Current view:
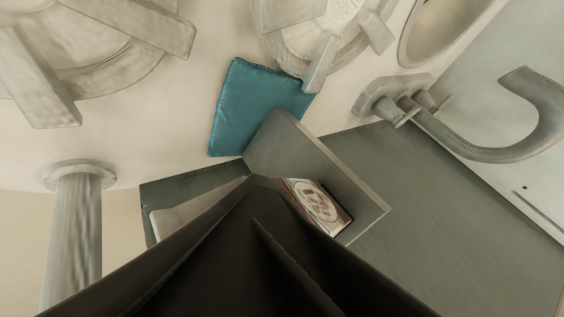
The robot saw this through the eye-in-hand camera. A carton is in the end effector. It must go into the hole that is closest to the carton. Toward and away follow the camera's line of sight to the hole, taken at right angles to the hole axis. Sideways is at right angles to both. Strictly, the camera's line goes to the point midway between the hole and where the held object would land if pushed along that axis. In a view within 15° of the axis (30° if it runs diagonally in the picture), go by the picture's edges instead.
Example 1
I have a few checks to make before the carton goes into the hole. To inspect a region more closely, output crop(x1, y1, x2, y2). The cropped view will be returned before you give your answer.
crop(250, 150, 400, 300)
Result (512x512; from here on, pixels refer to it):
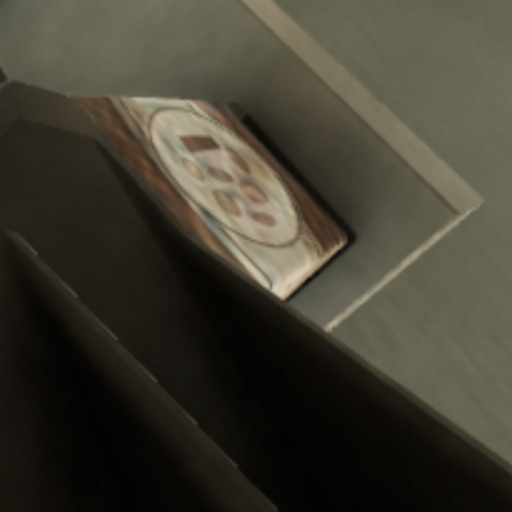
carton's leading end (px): (220, 224)
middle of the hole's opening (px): (234, 221)
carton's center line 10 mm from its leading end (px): (199, 231)
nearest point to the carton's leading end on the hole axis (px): (219, 225)
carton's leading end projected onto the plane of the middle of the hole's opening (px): (235, 220)
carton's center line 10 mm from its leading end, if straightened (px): (196, 231)
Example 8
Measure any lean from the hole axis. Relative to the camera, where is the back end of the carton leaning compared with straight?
Toward the camera
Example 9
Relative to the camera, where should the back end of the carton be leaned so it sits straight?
Away from the camera
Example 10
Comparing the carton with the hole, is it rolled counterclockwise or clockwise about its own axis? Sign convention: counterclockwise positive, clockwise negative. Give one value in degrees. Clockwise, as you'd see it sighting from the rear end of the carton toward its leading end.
1
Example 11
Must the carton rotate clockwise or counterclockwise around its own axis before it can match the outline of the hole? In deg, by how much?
1° clockwise
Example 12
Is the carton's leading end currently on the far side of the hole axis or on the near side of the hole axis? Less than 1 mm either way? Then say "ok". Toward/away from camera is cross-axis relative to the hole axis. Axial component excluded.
ok
